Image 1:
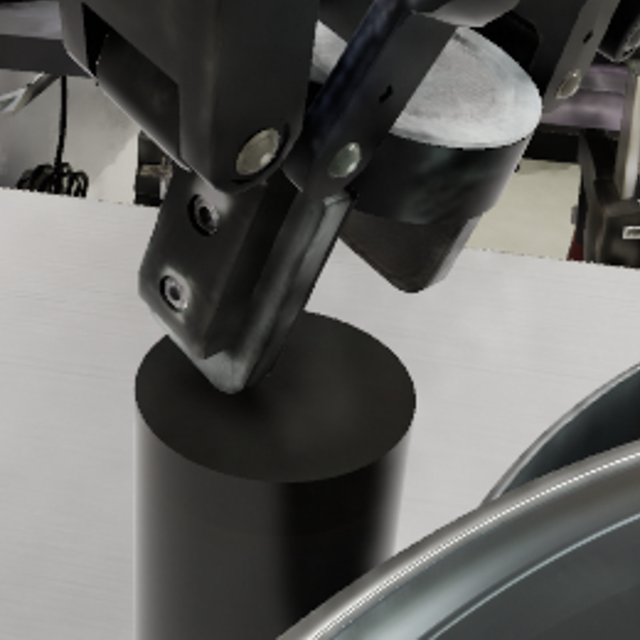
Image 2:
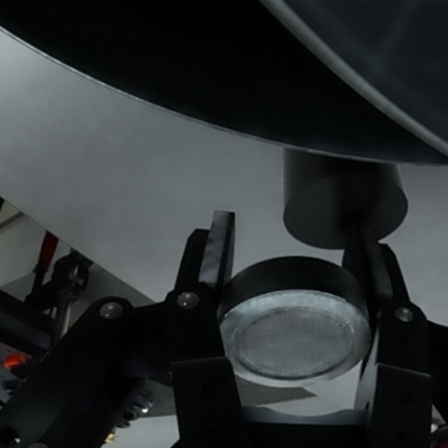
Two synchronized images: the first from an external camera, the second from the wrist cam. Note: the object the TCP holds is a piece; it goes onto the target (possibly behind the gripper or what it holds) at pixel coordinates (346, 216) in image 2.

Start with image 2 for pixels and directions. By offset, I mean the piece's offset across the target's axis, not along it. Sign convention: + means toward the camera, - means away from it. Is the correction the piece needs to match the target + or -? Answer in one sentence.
The correction is -.

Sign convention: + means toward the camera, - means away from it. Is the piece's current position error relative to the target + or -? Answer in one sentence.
The error is +.

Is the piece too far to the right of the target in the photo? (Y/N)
N

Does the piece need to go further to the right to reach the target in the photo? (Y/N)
Y

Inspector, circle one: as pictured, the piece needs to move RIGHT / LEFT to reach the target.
Right

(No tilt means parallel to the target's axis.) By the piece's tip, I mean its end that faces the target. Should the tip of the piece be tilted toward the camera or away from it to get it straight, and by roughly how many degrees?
Toward the camera, 15°
